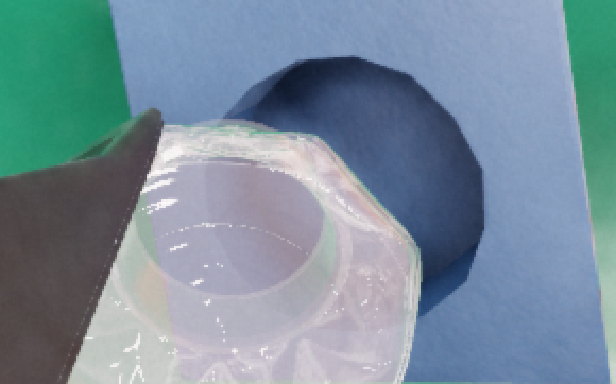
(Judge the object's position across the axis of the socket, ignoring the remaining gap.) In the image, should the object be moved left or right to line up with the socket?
Right

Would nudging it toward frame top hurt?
No

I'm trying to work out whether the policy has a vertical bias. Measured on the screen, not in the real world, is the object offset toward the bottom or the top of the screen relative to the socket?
Bottom

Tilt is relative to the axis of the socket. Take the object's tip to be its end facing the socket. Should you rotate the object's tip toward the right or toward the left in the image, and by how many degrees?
Toward the right, 20°

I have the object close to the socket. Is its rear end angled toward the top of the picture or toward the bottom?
Bottom

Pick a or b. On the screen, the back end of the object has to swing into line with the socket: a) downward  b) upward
b
